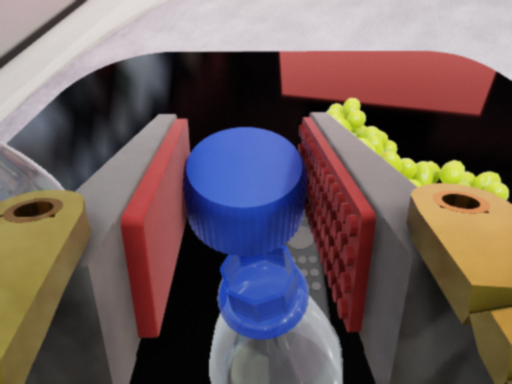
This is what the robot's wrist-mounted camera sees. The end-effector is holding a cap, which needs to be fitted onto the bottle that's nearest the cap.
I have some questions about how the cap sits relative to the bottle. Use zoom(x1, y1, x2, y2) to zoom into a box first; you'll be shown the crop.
zoom(130, 120, 340, 330)
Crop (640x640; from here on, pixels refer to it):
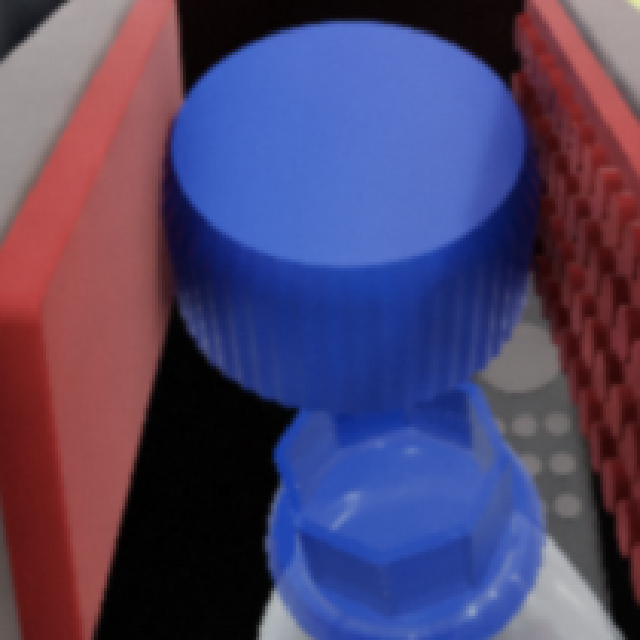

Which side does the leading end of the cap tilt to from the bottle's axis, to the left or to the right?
left

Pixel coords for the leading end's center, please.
(352, 267)

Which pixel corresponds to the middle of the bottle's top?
(390, 454)

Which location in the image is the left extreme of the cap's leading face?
(175, 290)

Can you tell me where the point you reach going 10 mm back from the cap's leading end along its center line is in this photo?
(350, 186)

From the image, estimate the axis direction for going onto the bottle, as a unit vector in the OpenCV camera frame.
[0.10, 0.66, 0.74]

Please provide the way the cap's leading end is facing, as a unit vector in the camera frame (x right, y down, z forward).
[0.00, 0.68, 0.74]

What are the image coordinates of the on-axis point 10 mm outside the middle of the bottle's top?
(380, 401)

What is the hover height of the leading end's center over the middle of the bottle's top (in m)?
0.0312

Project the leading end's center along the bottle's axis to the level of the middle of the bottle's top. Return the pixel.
(389, 455)

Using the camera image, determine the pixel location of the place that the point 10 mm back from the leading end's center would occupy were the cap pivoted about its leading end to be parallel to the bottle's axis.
(337, 188)
